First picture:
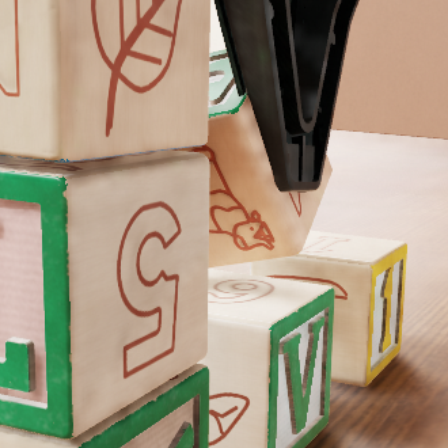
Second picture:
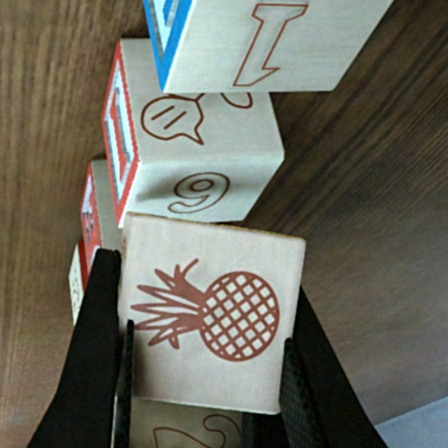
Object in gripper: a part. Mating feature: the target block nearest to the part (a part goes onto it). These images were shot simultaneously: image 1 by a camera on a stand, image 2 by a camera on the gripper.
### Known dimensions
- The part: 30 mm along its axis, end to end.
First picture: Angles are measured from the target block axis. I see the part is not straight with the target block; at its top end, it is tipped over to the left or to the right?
It is tipped to the left.

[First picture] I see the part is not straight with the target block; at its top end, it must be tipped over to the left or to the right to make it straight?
It must be tipped to the right.

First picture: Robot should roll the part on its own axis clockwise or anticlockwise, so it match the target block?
clockwise

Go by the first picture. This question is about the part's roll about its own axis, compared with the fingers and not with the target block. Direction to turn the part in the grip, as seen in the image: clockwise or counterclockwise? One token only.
clockwise

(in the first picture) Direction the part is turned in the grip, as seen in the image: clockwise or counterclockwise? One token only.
counterclockwise

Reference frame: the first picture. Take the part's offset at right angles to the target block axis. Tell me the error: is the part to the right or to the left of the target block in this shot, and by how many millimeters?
To the right, 2.9 millimeters

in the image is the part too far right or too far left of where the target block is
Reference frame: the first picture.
too far right

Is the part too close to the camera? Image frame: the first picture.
No.

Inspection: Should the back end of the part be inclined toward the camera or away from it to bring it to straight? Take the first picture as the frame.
The back end should be inclined 20.4° away from the camera.

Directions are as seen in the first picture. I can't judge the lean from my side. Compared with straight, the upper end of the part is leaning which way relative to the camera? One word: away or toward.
toward
